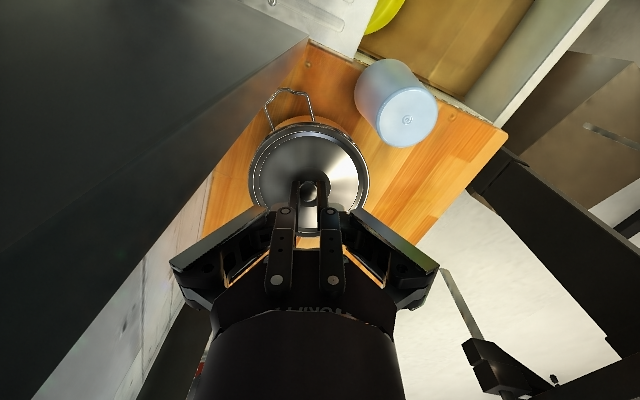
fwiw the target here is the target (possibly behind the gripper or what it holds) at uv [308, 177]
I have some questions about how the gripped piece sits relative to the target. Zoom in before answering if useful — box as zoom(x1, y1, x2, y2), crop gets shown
zoom(200, 40, 430, 270)
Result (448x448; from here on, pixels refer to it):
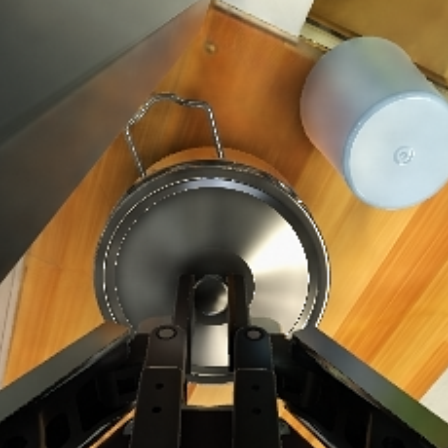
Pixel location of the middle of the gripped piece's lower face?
(212, 283)
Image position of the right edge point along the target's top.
(322, 272)
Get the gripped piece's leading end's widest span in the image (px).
234 px
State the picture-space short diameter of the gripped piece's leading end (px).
216 px
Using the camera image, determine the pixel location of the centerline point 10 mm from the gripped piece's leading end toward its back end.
(212, 293)
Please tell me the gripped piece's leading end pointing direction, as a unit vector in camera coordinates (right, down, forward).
[-0.01, -0.44, 0.90]
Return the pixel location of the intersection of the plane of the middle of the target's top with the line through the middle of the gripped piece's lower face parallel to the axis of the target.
(213, 269)
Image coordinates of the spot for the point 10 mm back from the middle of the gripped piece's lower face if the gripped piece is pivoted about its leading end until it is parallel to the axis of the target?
(212, 297)
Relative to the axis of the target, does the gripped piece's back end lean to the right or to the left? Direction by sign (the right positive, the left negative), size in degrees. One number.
-1
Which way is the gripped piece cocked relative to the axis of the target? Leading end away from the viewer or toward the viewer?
away
